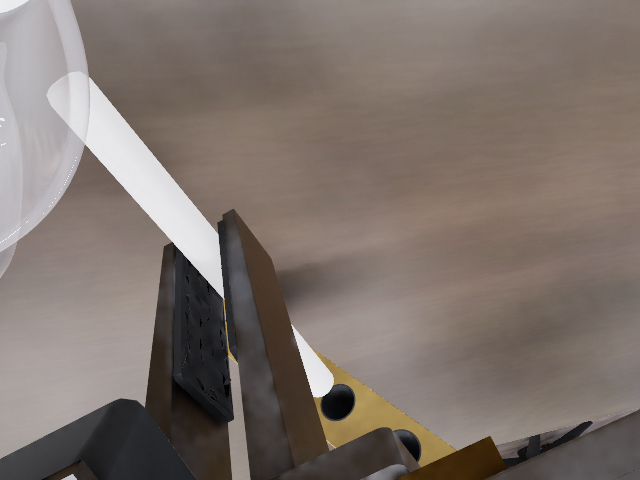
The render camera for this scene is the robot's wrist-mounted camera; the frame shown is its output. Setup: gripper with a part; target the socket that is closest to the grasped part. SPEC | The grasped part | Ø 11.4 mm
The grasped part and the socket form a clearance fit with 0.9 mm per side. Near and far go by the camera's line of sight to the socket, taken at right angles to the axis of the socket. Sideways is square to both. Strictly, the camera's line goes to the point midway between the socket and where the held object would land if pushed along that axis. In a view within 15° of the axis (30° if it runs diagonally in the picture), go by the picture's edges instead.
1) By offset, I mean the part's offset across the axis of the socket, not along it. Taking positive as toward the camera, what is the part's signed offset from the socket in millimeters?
-6.9 mm
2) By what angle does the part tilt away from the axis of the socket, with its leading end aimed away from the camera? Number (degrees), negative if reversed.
-7
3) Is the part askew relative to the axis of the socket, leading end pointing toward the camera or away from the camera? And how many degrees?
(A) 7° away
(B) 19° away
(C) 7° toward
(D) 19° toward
C
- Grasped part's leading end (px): [321, 384]
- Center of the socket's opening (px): [337, 402]
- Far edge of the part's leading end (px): [312, 376]
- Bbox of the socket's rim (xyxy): [321, 385, 354, 419]
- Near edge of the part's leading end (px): [329, 392]
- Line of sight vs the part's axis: 41°
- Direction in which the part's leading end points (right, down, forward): [0.43, 0.67, 0.60]
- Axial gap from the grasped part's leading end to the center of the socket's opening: 5.9 mm
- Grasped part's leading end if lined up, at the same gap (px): [331, 396]
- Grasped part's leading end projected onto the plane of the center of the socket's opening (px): [327, 390]
